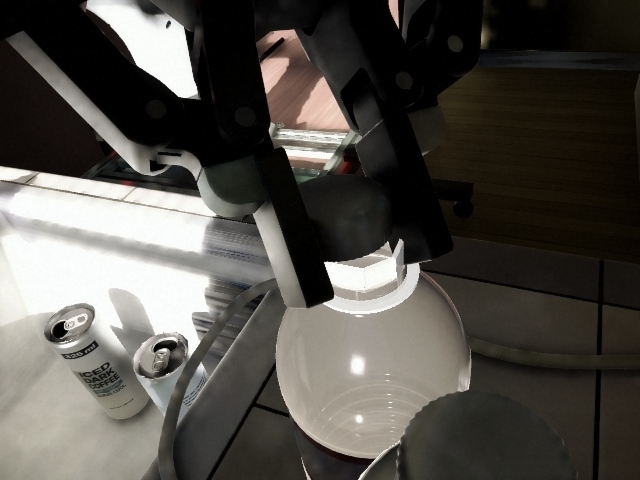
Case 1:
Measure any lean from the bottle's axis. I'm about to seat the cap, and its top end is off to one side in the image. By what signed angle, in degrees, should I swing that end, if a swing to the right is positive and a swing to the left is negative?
-2°
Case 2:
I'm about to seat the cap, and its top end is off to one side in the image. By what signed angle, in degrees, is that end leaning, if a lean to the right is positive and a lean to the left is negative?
2°
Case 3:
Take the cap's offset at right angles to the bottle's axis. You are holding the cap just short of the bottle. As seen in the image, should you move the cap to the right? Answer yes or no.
Yes
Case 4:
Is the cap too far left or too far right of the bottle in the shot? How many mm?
Left, 5.8 mm
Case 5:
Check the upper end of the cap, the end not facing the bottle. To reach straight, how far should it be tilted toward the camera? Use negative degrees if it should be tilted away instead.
7°
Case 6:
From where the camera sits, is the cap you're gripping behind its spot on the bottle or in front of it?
Behind
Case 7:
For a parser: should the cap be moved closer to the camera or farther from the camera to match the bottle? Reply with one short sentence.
It should be moved closer to the camera.
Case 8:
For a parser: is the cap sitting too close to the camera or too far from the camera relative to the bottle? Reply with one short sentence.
It is too far from the camera.
